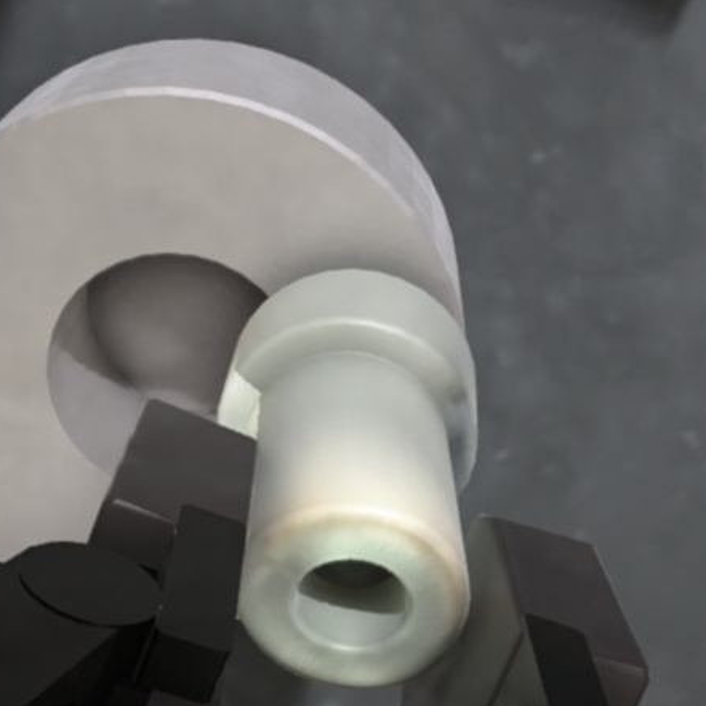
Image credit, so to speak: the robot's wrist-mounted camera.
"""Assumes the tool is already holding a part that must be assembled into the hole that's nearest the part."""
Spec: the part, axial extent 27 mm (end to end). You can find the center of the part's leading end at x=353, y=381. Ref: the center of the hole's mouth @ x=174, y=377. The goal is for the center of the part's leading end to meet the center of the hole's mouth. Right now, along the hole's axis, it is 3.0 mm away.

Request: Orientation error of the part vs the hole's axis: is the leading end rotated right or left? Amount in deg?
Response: 1° right
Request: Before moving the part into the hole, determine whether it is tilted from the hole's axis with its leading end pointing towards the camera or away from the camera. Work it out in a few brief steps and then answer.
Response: Leading end at x=353, y=381
20 mm back along its center line: x=336, y=520
If it were straight, that would be at x=345, y=506
The difference has a component of 15.3 px away from the camera
At about 12.86 px/mm, that's 15.3 / 12.86 = 1.2 mm
Its tail end leans asin(1.2 / 20) = 3° that way, so its leading end points towards the camera
So: Towards
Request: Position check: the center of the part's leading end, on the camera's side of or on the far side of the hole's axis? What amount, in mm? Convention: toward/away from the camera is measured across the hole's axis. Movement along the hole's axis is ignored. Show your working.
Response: Leading end at x=353, y=381, hole at x=174, y=377
Gap along the axis ≈ 3.0 mm
Pushed straight in, it lands at x=354, y=366
Its miss has a component of 45.4 px towards the camera
Scale that way ≈ 10.85 px/mm
Offset = 45.4 / 10.85 = 4.2 mm
So: 4.2 mm to the camera's side
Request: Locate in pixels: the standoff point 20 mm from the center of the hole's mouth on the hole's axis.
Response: x=132, y=497
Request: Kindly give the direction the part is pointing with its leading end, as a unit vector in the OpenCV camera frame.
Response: [0.02, -0.39, 0.92]
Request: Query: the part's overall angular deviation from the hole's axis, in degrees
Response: 4
